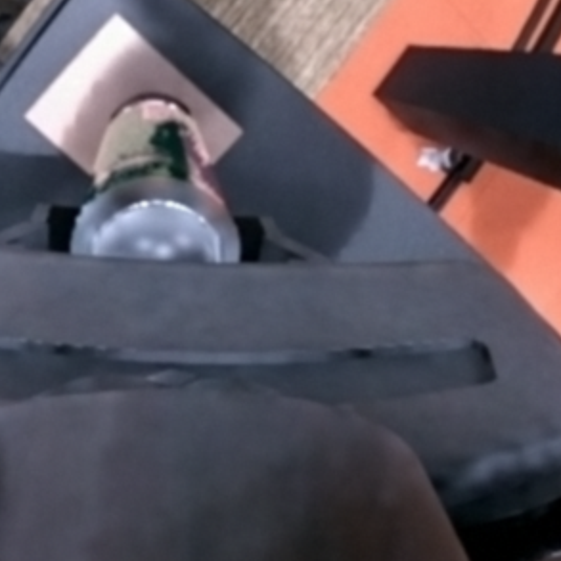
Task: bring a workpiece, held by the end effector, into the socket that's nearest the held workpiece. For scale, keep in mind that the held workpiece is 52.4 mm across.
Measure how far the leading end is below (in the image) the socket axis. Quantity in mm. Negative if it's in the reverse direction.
0

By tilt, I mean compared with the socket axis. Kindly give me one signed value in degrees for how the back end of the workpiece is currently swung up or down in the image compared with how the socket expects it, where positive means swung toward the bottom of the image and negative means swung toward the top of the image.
+4°

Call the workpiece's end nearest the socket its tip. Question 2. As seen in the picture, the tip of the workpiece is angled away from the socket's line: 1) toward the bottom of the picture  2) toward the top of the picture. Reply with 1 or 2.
2

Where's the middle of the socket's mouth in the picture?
(152, 138)

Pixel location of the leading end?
(152, 147)

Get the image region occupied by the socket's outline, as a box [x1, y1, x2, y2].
[106, 92, 198, 183]

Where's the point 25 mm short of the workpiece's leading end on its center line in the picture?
(152, 161)

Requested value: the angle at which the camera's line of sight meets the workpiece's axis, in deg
15 degrees

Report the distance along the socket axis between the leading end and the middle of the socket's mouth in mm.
Unclear from nearly end-on: roughly 10 to 42 mm. A look from the side would settle it.

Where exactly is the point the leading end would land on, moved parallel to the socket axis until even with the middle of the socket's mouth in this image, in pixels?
(151, 138)

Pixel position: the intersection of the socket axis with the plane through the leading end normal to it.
(153, 147)
